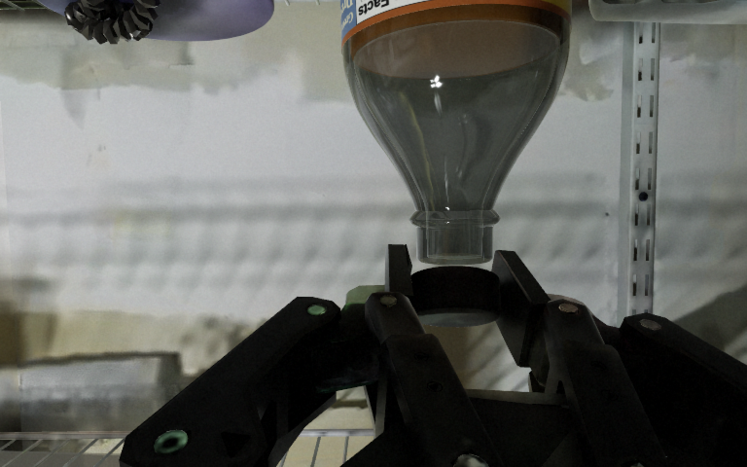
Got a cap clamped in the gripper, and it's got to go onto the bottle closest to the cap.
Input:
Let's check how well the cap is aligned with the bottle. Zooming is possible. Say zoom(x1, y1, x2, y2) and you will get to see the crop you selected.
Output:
zoom(380, 210, 520, 350)
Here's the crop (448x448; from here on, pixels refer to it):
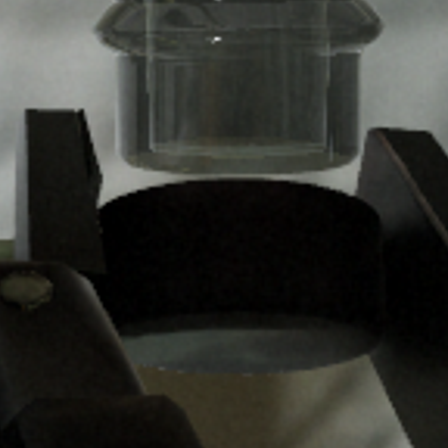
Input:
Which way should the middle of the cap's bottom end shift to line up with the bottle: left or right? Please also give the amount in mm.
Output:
0.4 mm right
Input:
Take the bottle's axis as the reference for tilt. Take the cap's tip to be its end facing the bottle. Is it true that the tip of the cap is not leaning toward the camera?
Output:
Yes
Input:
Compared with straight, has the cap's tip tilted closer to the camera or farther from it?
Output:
Farther from the camera.
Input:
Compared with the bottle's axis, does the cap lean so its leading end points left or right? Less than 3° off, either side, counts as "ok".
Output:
ok
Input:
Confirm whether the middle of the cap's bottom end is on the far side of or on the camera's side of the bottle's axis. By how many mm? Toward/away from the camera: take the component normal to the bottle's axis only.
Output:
Hard to tell from this view: somewhere between 0.0 mm and 11.0 mm to the far side. A closer look or another angle would help.
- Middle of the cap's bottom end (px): (232, 224)
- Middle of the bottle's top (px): (236, 161)
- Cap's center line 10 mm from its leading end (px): (234, 318)
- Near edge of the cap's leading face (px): (229, 176)
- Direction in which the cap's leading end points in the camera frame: [0.04, -0.92, 0.39]
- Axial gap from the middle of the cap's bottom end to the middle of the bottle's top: 7.0 mm
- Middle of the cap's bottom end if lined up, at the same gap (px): (235, 229)
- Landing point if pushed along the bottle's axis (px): (232, 158)
